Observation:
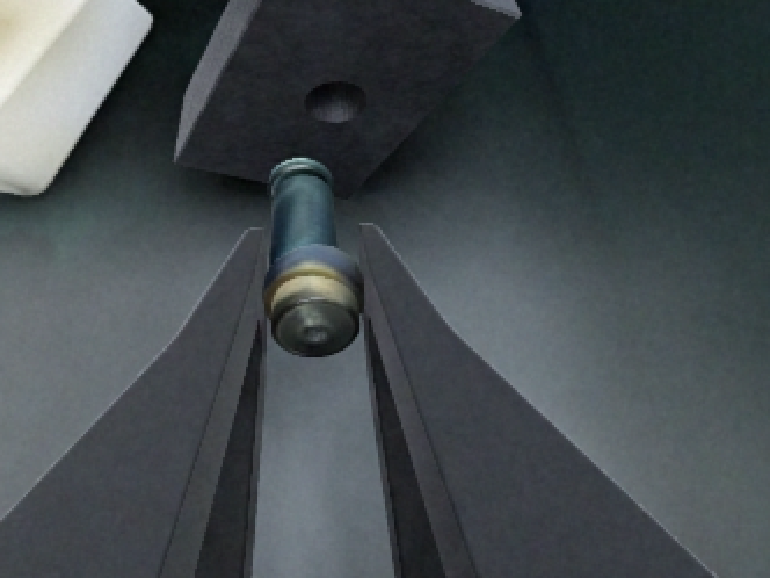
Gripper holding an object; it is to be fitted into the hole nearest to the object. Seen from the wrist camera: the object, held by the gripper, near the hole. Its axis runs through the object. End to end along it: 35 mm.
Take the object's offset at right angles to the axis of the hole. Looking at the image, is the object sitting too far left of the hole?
Yes

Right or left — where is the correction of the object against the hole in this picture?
Right

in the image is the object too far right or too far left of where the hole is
too far left

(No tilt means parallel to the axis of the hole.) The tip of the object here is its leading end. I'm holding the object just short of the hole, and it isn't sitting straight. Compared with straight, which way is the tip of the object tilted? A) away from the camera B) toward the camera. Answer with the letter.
A
